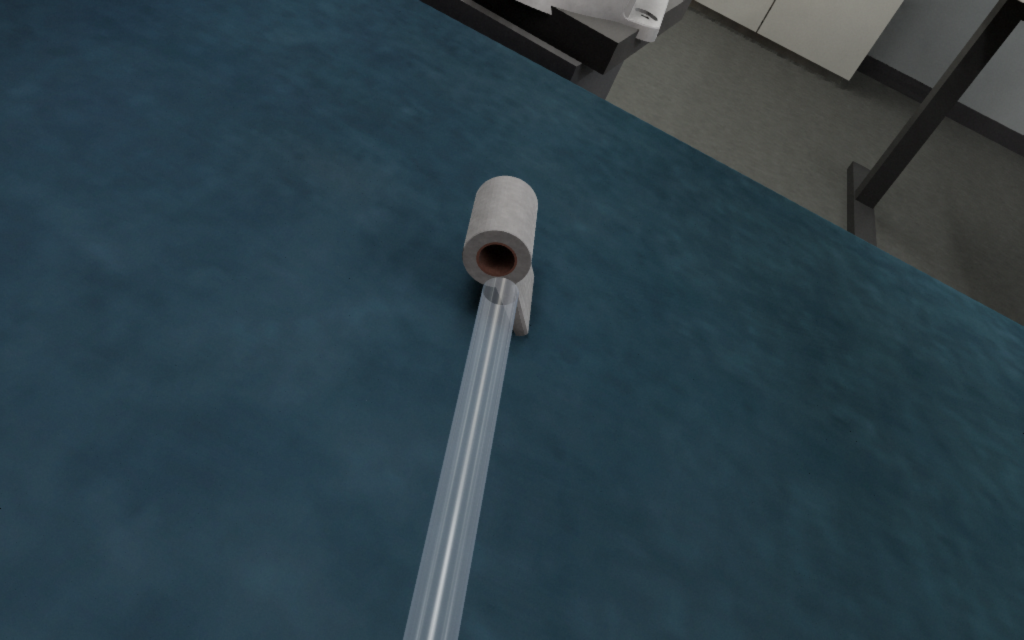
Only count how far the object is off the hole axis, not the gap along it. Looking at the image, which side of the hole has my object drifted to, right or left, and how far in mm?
Right, 2.8 mm
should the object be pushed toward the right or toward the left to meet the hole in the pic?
toward the left
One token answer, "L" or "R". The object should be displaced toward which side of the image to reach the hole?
L
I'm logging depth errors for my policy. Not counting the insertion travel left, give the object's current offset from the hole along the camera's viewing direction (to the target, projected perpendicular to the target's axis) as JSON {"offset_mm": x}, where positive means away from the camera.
{"offset_mm": -2.8}
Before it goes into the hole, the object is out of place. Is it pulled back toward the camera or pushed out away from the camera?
Pulled back
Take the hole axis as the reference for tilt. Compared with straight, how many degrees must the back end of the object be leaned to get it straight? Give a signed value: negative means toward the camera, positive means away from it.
-5°
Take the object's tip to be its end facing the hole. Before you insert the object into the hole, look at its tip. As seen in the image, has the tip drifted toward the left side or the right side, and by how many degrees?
The right side, 2 degrees
